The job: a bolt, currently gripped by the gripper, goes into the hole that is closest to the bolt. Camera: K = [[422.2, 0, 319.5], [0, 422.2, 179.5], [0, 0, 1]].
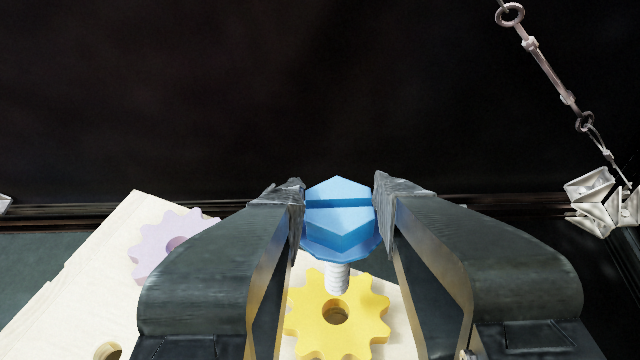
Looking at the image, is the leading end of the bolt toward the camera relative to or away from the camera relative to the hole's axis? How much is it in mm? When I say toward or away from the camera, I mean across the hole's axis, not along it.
away, 4.2 mm
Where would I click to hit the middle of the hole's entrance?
(335, 311)
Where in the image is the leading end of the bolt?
(337, 284)
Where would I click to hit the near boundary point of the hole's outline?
(335, 324)
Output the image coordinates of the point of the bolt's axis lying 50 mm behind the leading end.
(338, 218)
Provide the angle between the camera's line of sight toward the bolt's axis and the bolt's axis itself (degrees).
28.4°
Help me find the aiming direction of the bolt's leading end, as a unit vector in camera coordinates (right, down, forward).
[0.02, 0.67, 0.74]
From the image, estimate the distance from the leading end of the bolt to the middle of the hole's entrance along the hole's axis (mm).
18.7 mm
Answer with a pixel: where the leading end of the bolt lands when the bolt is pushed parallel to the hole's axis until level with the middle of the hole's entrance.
(336, 303)
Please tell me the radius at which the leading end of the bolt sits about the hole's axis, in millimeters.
4.2 mm
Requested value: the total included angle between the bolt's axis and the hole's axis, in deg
1.0°
